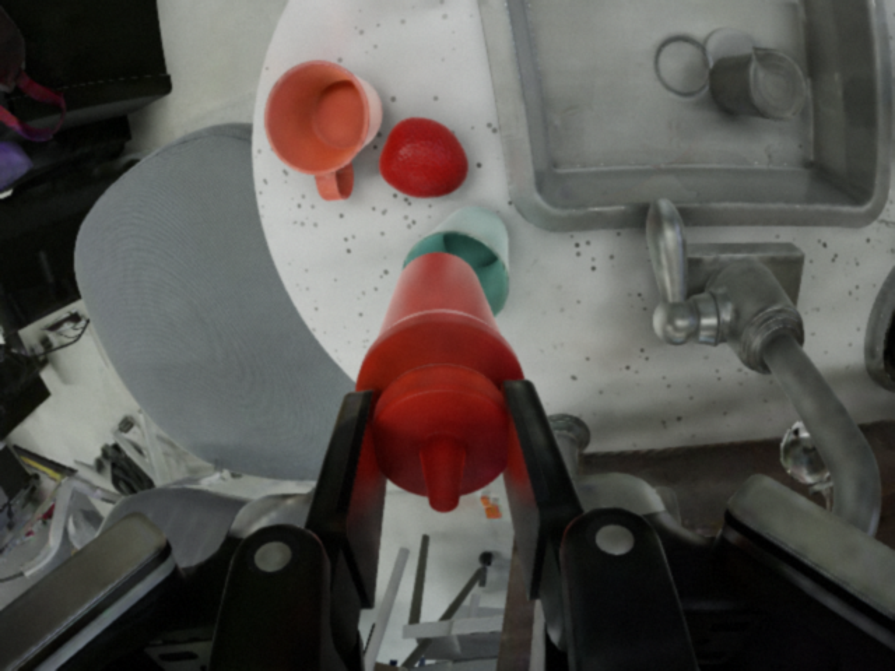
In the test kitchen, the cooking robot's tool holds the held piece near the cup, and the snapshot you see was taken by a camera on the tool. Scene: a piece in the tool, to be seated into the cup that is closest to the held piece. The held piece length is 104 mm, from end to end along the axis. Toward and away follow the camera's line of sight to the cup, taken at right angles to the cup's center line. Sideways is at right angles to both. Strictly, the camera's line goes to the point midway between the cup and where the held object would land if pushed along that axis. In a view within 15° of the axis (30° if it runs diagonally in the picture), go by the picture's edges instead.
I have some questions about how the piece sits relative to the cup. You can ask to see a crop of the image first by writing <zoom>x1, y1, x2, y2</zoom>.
<zoom>170, 100, 620, 550</zoom>
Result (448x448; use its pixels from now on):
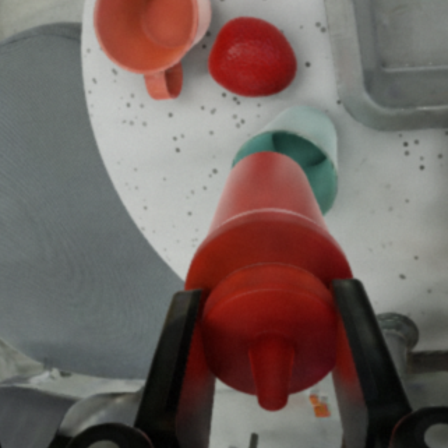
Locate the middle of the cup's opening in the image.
(282, 183)
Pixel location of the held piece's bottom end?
(266, 191)
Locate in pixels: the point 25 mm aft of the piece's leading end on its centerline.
(267, 216)
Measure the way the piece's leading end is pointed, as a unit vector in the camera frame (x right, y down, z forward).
[-0.03, -0.41, 0.91]
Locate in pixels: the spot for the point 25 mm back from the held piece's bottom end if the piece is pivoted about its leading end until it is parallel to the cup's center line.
(250, 223)
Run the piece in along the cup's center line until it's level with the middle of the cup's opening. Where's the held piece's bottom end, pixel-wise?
(281, 163)
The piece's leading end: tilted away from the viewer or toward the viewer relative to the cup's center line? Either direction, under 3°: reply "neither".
away
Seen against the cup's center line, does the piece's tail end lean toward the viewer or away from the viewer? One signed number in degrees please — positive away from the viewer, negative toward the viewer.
-11
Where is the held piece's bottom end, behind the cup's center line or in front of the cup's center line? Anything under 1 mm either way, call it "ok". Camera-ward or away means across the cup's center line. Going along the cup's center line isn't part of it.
in front
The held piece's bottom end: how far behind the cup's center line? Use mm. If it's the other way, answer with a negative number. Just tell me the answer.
-8.2
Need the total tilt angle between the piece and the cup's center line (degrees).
14
